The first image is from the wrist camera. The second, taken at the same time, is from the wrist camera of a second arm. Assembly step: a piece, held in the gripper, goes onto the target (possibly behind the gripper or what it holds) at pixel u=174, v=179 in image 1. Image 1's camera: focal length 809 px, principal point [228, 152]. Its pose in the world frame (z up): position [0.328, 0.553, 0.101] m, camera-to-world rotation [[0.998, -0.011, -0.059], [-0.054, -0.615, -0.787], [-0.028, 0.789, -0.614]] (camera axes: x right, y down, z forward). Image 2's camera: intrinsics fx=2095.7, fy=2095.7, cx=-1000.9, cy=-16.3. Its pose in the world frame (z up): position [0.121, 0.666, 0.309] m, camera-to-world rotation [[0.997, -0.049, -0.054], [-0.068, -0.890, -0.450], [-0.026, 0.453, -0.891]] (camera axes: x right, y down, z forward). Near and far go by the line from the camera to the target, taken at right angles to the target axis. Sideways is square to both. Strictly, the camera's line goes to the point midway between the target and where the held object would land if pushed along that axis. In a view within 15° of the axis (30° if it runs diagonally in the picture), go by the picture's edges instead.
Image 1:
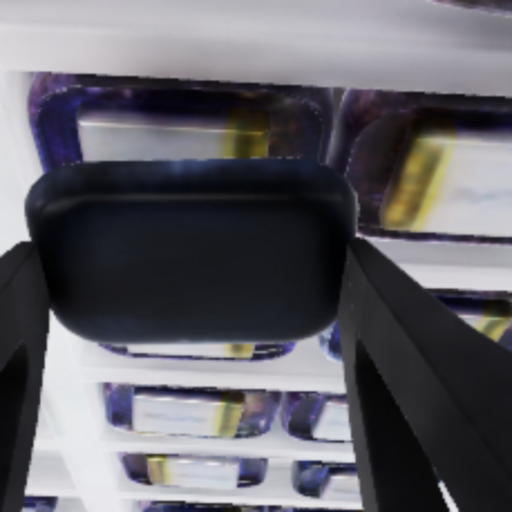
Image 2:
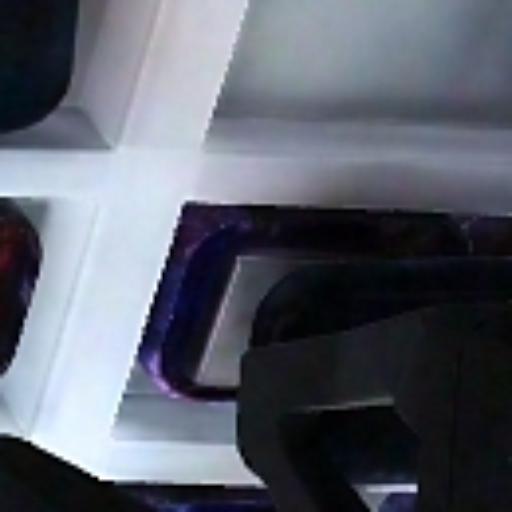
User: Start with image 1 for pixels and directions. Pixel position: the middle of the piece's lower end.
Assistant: [194, 256]

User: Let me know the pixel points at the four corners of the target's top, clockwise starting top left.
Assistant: [73, 122], [271, 130], [260, 228], [91, 221]

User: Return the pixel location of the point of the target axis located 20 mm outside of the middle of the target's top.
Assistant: [165, 290]

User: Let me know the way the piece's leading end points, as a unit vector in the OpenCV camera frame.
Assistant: [0.00, -0.66, 0.75]

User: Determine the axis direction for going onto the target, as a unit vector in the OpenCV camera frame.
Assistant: [0.03, -0.79, 0.61]

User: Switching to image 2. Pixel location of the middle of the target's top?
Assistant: [307, 326]

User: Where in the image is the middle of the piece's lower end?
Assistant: [393, 372]

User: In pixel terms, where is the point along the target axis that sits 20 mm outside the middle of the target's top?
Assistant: [376, 404]

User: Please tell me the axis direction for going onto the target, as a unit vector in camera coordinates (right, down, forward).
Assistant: [0.03, -0.45, 0.89]

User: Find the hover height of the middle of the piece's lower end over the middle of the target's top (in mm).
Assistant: 15.7

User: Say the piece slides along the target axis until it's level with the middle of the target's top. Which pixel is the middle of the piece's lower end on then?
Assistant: [338, 312]

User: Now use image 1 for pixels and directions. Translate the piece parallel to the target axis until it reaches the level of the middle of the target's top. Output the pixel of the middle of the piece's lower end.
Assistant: [200, 170]

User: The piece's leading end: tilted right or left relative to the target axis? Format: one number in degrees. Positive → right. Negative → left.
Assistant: -1

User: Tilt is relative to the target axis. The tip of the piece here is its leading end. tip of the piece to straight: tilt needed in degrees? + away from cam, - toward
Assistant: -11°

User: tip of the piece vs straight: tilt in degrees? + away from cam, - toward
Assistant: +11°

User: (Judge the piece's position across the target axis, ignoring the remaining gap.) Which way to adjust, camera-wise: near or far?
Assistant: Far.

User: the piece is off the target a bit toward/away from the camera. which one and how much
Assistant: toward, 3.1 mm

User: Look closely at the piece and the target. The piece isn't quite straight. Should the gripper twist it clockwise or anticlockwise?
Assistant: clockwise

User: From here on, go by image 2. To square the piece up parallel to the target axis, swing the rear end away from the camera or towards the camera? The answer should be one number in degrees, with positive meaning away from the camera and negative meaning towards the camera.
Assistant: 6

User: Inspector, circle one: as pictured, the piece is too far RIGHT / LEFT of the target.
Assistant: Right
